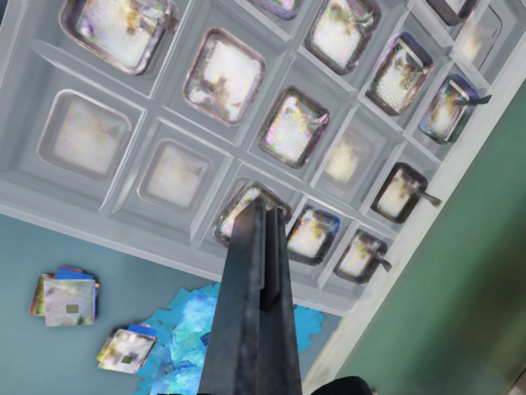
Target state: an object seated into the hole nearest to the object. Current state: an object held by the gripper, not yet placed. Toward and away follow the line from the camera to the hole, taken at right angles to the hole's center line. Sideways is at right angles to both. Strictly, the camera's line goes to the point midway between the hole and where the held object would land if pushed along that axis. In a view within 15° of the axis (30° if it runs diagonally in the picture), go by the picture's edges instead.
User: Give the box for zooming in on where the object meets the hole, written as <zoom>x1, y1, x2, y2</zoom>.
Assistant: <zoom>100, 130, 290, 320</zoom>
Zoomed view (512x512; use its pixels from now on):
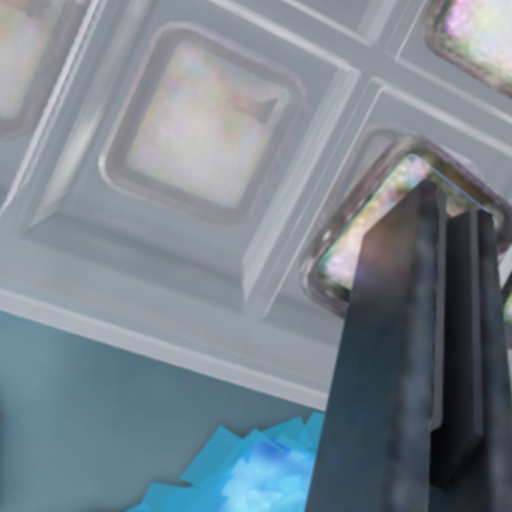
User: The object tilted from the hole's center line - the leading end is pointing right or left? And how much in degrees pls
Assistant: 0 degrees
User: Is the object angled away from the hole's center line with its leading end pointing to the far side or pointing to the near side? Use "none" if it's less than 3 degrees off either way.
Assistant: near side
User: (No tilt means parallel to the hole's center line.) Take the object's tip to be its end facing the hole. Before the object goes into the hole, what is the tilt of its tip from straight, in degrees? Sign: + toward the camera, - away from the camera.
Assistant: +6°
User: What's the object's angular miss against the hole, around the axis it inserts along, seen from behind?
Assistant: 11 degrees clockwise
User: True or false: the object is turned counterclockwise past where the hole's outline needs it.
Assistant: False
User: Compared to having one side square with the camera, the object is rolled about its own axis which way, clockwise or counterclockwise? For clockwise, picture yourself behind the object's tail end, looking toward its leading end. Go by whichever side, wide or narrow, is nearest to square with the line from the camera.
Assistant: counterclockwise
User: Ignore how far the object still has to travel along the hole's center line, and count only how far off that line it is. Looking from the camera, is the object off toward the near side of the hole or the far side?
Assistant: Near side
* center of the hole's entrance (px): (411, 241)
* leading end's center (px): (406, 237)
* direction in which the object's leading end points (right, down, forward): [-0.30, -0.33, 0.90]
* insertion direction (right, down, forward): [-0.25, -0.25, 0.94]
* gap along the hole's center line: 3 mm
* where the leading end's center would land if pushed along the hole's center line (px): (404, 233)
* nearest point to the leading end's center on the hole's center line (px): (413, 246)
